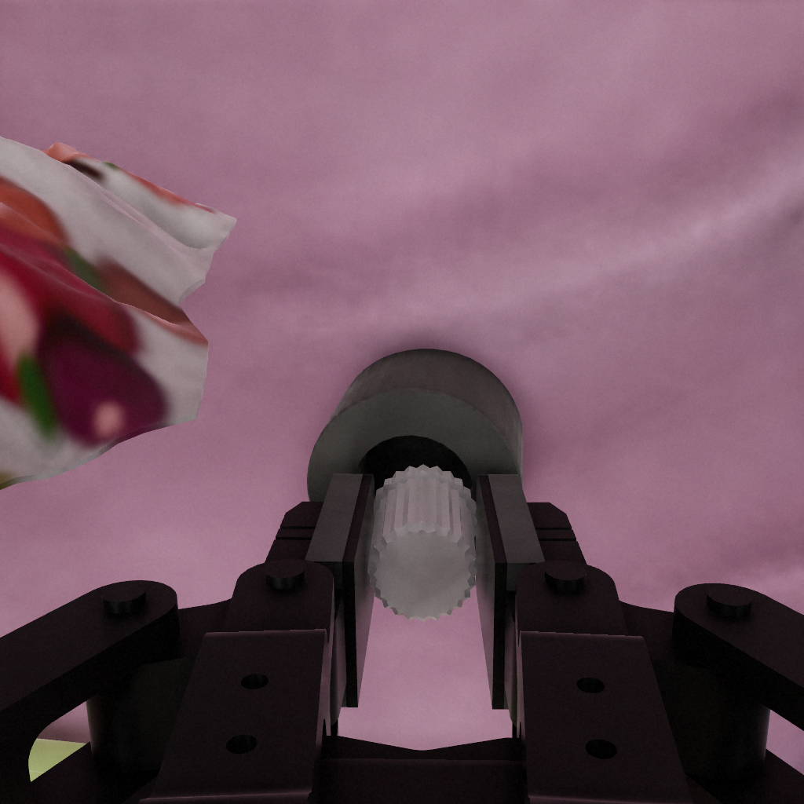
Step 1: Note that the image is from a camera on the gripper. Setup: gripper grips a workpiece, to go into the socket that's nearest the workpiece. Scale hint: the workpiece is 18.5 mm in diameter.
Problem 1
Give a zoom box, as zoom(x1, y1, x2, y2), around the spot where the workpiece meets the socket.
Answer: zoom(300, 410, 530, 640)
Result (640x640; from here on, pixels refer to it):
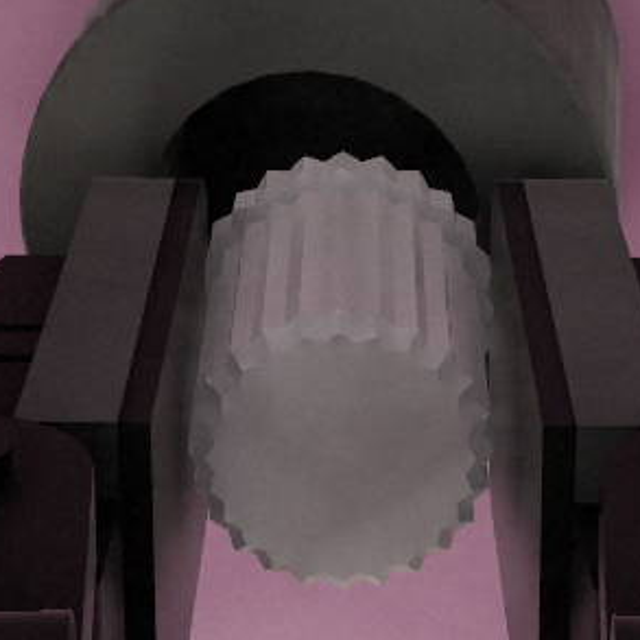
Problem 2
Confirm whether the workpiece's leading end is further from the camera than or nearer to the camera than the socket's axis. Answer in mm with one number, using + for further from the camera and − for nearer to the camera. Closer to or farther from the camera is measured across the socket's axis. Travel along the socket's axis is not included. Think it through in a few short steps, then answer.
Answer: Leading end at (344, 292), socket at (313, 228)
Gap along the axis ≈ 4.7 mm
Pushed straight in, it lands at (352, 260)
Its miss has a component of 20.1 px further from the camera
Scale that way ≈ 14.1 px/mm
Offset = 20.1 / 14.1 = 1.4 mm
Answer: 1.4
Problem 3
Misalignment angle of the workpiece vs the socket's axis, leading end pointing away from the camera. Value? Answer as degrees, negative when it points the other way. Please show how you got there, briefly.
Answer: If it were straight, the workpiece would be seen about 27° from end-on
It's seen about 22° from end-on
Its rear end leans 27 - 22 = 5° nearer to the camera, so its leading end points further from the camera
Answer: 5
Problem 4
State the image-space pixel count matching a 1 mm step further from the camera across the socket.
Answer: 14.1
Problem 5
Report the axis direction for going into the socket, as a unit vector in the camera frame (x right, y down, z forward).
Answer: [0.13, -0.33, 0.94]
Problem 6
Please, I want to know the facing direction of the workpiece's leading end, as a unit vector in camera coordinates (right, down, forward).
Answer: [0.03, -0.26, 0.96]
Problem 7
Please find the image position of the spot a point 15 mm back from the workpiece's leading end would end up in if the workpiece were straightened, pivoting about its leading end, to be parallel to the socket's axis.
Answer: (315, 410)
